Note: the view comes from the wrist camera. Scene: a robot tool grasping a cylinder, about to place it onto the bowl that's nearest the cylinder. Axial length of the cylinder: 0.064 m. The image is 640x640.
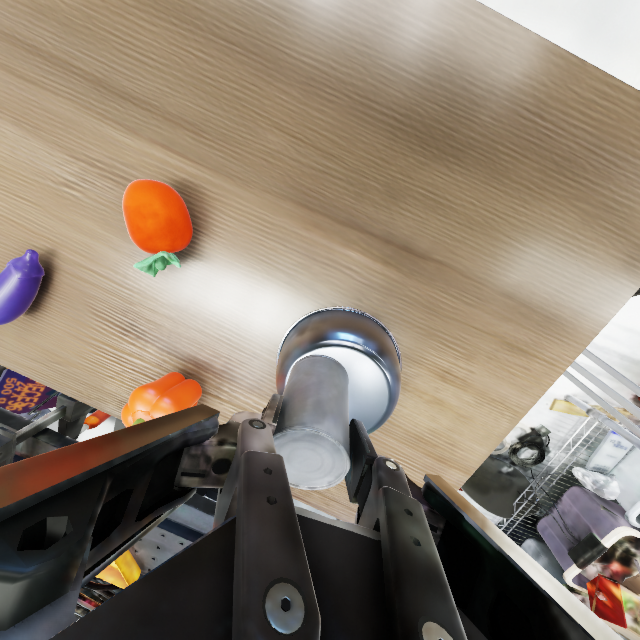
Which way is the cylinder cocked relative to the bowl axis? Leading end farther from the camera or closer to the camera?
Closer

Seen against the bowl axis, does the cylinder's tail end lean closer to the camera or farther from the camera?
Farther

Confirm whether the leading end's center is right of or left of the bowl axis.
Left

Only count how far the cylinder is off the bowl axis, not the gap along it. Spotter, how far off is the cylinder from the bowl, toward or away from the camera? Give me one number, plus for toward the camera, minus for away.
+15.3 mm

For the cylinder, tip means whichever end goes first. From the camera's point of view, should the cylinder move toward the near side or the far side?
Toward the far side.
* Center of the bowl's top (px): [336, 395]
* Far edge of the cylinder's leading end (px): [316, 402]
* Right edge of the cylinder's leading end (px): [348, 383]
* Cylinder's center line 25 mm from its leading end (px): [314, 404]
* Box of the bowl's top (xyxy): [282, 344, 392, 441]
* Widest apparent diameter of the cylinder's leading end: 59 px
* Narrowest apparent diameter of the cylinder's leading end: 48 px
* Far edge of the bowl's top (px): [330, 440]
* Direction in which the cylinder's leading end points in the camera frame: [0.10, -0.40, 0.91]
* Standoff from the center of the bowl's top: 5.9 mm
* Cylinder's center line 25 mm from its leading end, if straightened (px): [315, 399]
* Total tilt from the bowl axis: 8°
